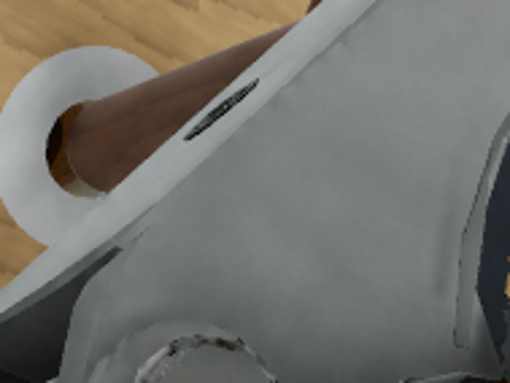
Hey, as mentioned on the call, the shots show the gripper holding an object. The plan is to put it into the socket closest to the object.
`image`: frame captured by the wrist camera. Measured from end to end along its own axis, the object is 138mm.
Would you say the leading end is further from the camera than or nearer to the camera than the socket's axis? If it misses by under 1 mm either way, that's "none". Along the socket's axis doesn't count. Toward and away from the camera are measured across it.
none
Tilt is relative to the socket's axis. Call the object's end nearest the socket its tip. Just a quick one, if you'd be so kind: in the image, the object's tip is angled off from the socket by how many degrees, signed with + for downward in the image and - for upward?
+11°
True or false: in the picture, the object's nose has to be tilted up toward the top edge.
True
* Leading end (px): (101, 149)
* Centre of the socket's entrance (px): (91, 149)
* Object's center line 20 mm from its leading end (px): (171, 125)
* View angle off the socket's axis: 23°
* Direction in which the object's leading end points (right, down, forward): [-0.52, 0.27, 0.81]
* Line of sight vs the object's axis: 23°
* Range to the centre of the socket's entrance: 21.1 cm
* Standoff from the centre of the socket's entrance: 1.8 mm
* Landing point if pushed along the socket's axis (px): (95, 148)
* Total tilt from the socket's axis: 11°
